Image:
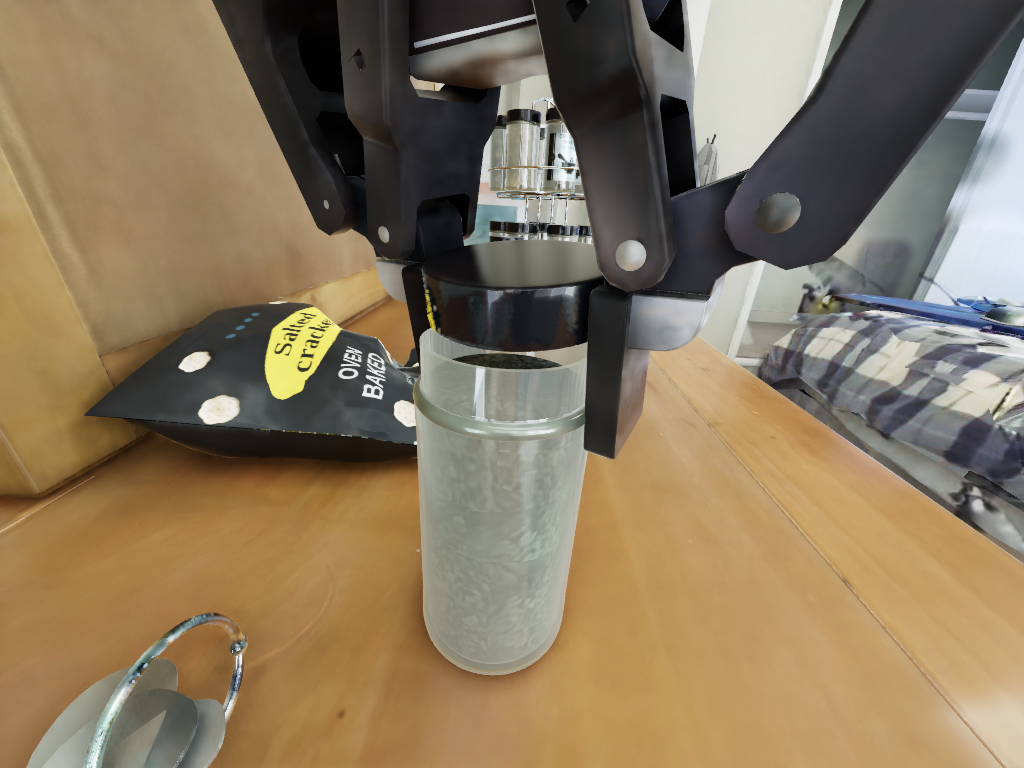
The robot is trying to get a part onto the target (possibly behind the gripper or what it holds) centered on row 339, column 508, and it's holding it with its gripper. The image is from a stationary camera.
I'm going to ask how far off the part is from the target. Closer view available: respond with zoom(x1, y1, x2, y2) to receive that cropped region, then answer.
zoom(350, 150, 670, 470)
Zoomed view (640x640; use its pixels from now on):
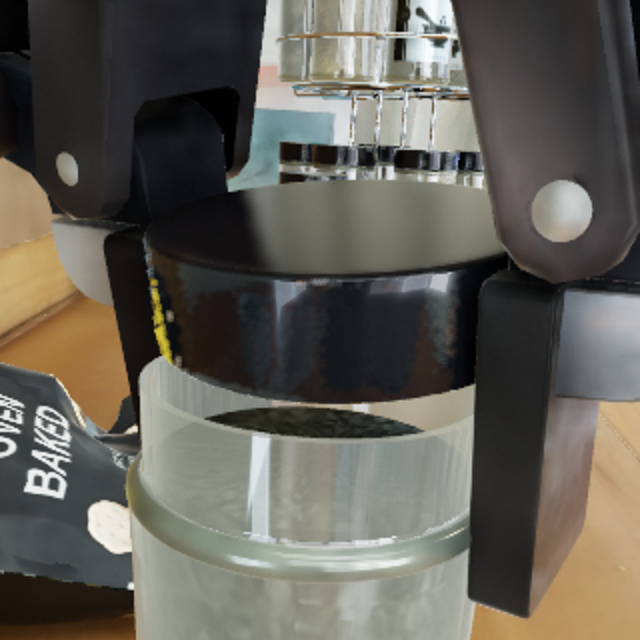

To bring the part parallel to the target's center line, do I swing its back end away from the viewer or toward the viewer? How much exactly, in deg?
away, 7°

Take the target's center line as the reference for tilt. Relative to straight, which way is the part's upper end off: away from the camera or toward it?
Its upper end is off toward the camera.
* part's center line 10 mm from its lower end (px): [346, 238]
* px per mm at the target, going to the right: 8.7

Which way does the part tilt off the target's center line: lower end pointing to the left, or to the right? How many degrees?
right, 5°

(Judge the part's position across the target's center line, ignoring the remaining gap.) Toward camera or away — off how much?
6 mm away from the camera.

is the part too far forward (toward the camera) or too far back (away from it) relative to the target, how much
too far back, 6 mm
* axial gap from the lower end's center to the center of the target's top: 5 mm
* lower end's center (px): [347, 323]
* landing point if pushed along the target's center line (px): [344, 367]
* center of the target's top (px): [317, 379]

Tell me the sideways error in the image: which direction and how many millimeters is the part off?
Right, 3 mm
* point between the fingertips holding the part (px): [356, 519]
